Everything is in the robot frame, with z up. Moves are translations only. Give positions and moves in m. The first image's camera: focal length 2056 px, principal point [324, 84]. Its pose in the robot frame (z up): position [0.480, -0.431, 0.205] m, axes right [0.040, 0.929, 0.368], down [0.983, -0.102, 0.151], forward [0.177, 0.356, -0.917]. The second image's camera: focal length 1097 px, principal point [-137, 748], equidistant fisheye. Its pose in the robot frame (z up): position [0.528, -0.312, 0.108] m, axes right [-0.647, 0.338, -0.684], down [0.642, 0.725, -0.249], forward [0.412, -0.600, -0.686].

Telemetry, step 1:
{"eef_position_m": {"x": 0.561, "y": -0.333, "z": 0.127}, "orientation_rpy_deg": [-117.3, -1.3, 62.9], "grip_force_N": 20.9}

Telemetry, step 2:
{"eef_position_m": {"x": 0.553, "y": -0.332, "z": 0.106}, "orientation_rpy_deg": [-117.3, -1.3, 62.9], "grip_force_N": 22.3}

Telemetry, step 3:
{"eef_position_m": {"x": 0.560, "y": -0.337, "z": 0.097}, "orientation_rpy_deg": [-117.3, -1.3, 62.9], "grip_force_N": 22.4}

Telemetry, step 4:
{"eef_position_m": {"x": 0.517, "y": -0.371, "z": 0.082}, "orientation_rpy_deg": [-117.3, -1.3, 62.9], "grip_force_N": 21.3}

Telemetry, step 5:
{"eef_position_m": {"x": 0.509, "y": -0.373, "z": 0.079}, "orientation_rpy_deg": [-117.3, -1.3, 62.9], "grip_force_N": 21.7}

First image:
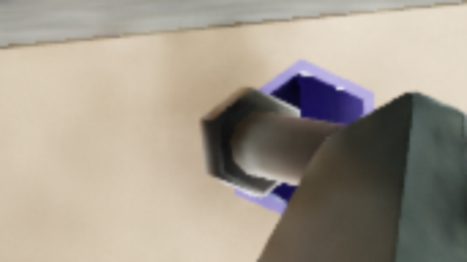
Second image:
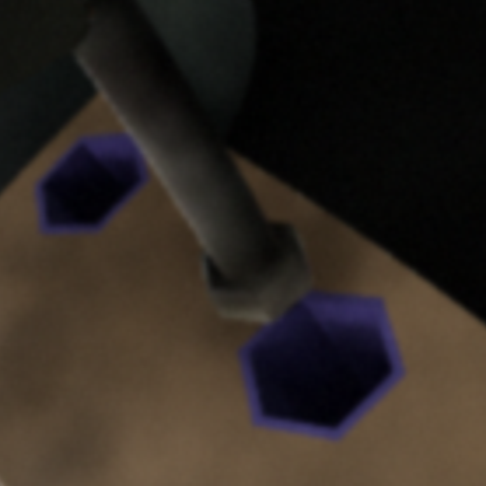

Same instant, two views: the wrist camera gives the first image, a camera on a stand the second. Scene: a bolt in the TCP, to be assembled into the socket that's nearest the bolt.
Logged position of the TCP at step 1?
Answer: {"x": 0.561, "y": -0.333, "z": 0.127}
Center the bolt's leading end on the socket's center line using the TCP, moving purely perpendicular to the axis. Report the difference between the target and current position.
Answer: {"x": 0.002, "y": 0.007, "z": 0.000}
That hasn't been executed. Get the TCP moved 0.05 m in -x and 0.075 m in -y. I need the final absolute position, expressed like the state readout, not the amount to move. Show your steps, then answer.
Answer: Now at {"x": 0.509, "y": -0.373, "z": 0.079}
Move by {"x": -0.050, "y": -0.075, "z": 0.000}
x: 0.509 - 0.050 = 0.459
y: -0.373 - 0.075 = -0.448
z: 0.079 + 0.000 = 0.079
Answer: {"x": 0.459, "y": -0.448, "z": 0.079}
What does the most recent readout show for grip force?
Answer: 21.7 N
